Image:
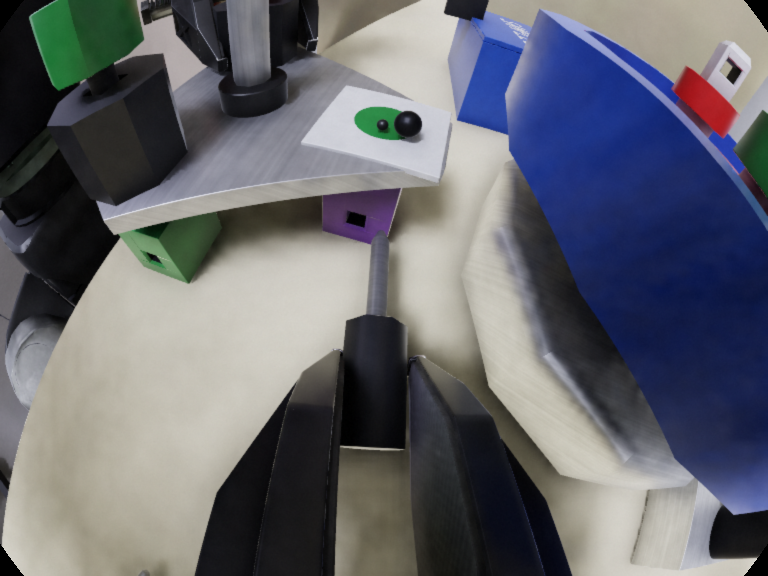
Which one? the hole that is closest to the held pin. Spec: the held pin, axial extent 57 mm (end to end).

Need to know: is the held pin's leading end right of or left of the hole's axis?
Right

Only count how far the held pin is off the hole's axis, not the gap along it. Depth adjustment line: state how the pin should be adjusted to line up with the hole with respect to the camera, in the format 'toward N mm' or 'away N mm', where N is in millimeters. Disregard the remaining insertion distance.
away 7.2 mm

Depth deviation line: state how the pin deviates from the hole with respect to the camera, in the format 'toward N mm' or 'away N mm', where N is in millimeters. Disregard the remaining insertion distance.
toward 7.2 mm

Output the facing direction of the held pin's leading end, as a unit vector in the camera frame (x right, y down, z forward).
[0.04, -0.86, 0.51]

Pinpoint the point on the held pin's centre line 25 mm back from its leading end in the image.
(376, 311)

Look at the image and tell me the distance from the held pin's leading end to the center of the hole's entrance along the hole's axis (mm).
6.5

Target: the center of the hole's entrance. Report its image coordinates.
(355, 220)

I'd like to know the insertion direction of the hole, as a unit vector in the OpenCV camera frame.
[0.24, -0.84, 0.49]

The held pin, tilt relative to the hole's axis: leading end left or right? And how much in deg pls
11.0 degrees left

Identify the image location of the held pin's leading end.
(381, 231)

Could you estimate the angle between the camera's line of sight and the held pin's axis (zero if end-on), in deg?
49.1

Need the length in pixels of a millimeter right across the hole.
3.2

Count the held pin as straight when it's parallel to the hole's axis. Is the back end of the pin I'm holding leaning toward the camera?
Yes.

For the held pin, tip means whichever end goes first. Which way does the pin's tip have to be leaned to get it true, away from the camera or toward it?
Toward

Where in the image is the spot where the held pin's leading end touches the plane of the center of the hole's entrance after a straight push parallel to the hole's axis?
(386, 215)

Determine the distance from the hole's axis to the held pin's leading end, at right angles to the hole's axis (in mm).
11.0
